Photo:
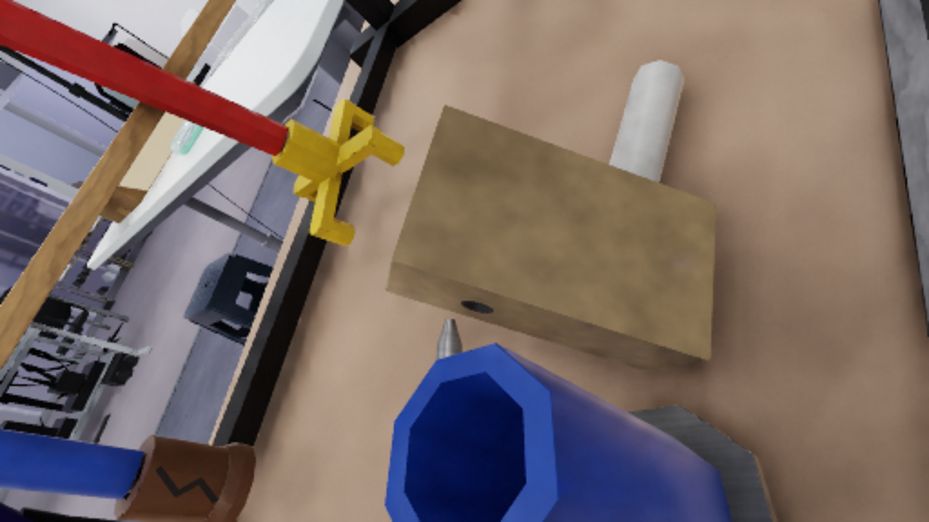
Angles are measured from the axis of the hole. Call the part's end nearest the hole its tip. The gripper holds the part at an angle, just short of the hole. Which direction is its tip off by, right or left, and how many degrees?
Left, 14 degrees

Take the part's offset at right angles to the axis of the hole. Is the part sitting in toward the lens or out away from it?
out

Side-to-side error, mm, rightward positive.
-6.3 mm

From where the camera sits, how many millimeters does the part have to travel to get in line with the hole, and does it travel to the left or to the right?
6.3 mm, to the right

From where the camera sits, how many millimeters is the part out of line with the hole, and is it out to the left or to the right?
6.3 mm, to the left
